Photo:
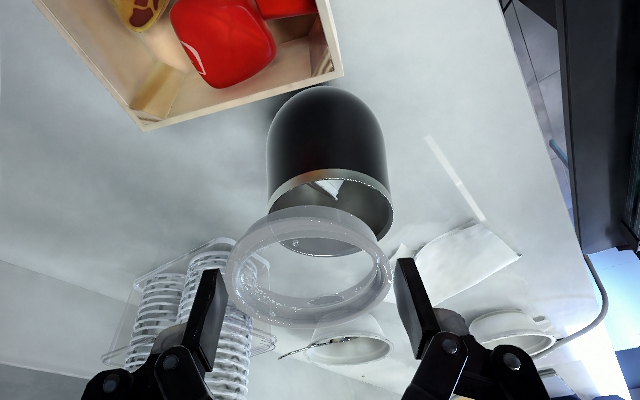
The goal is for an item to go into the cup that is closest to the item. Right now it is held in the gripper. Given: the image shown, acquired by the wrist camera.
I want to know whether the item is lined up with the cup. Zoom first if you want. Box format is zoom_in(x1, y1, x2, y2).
zoom_in(160, 0, 450, 290)
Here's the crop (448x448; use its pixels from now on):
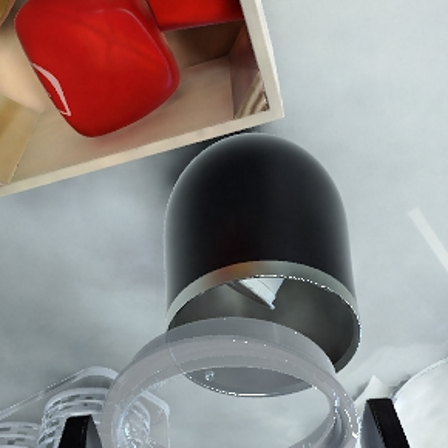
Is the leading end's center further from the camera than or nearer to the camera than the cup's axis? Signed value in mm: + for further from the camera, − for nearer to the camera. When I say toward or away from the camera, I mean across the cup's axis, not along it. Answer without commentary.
-17
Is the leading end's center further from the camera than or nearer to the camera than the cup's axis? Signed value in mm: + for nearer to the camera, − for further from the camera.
17
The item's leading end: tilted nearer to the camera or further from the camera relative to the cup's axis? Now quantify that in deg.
8.3° further
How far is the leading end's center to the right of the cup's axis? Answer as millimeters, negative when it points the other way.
-12
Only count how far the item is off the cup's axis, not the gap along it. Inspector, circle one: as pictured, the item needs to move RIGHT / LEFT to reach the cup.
Right
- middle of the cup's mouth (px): (263, 345)
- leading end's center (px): (231, 398)
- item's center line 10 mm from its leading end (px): (232, 423)
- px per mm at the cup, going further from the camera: 1.5
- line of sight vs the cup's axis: 52.2°
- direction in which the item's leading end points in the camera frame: [-0.04, -0.64, 0.77]
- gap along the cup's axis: 35 mm
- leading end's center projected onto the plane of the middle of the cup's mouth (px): (230, 318)
